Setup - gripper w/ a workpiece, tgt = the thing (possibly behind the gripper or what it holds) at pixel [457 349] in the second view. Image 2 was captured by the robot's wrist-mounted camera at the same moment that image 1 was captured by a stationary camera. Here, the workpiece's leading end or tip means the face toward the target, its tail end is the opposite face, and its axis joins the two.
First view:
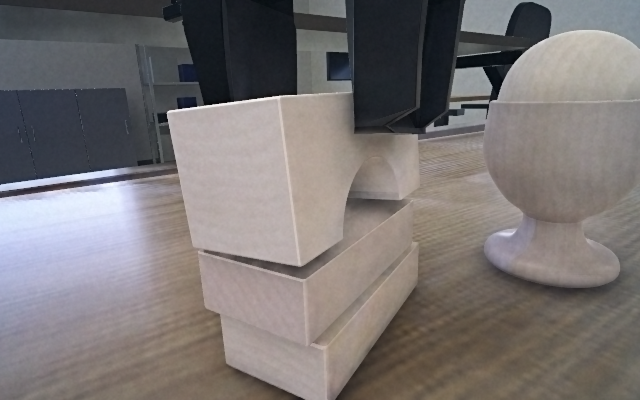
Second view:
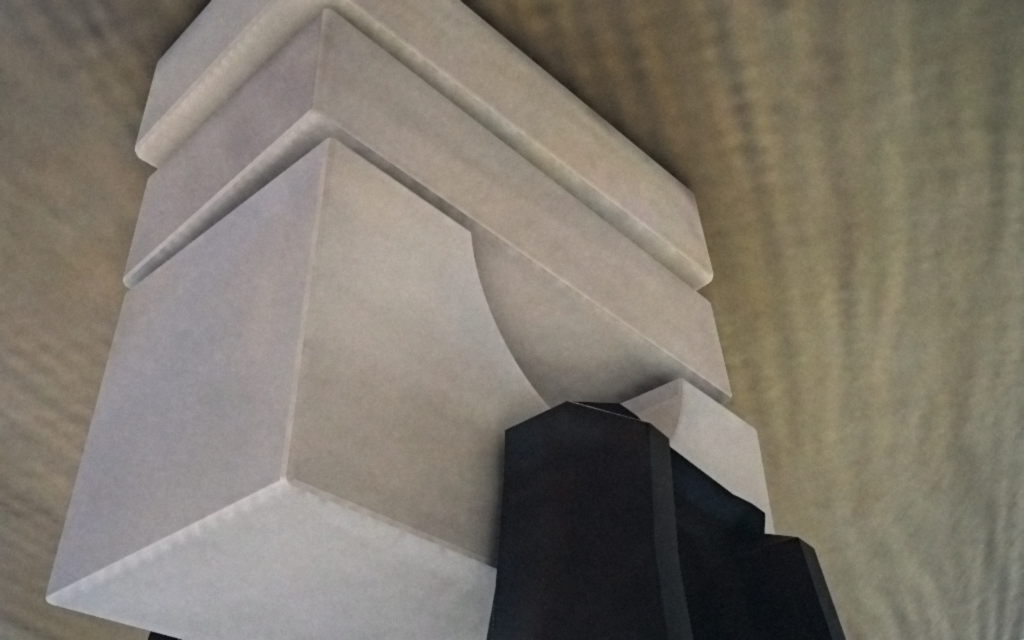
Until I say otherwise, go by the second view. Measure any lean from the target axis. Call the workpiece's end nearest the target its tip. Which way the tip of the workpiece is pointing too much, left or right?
It points too much to the right.
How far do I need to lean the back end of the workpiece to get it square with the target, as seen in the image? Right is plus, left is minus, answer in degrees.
3°
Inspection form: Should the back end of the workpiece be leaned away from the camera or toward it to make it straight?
The back end should be leaned 3° toward the camera.
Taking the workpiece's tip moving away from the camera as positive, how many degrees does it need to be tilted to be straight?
3°
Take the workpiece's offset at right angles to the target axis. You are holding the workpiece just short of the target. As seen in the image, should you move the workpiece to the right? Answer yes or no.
No
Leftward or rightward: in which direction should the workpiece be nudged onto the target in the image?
Leftward
